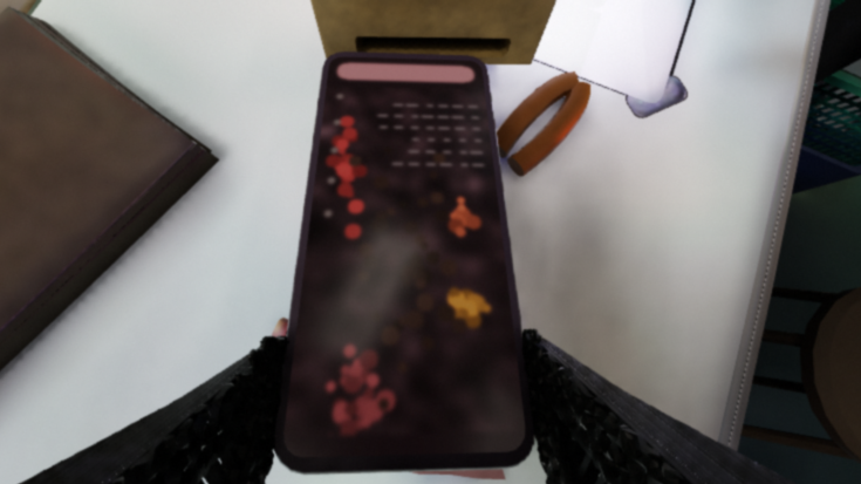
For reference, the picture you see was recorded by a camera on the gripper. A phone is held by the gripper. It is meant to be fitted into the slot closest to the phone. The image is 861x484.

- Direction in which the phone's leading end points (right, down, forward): [-0.01, -0.94, 0.35]
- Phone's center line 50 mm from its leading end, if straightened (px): (406, 145)
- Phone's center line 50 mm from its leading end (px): (406, 145)
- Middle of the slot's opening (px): (433, 47)
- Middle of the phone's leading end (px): (406, 59)
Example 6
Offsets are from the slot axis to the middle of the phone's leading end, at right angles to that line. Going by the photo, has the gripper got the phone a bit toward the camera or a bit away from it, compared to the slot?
A bit toward the camera, 5.4 mm.
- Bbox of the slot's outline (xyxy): [356, 36, 510, 57]
